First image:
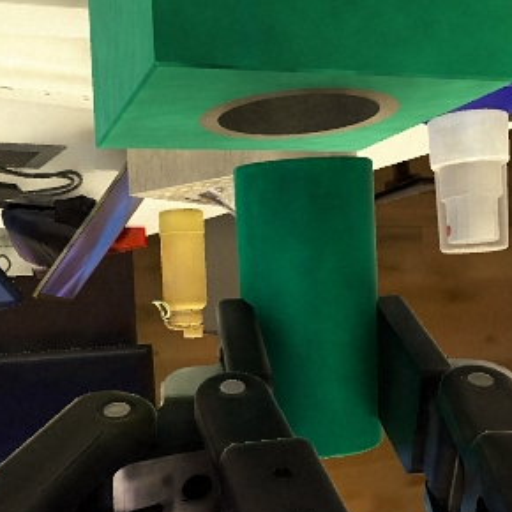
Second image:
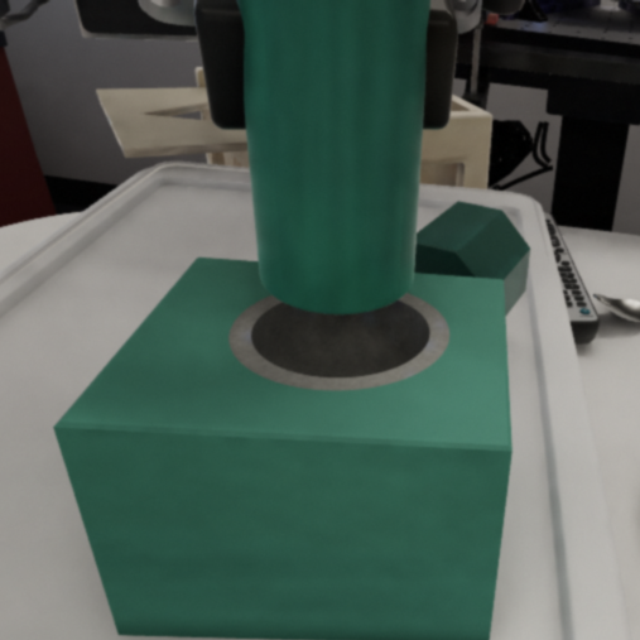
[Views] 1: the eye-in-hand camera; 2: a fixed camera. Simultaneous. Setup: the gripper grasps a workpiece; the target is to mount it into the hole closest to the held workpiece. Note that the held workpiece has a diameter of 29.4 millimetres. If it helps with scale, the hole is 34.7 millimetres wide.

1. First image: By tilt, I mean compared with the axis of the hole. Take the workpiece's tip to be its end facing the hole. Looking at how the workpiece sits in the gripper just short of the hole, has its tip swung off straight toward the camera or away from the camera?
Its tip has swung 5.6° toward the camera.
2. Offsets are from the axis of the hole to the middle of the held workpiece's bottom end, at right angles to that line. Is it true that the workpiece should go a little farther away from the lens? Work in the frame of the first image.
Yes
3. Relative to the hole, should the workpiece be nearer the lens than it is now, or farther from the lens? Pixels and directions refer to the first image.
Farther
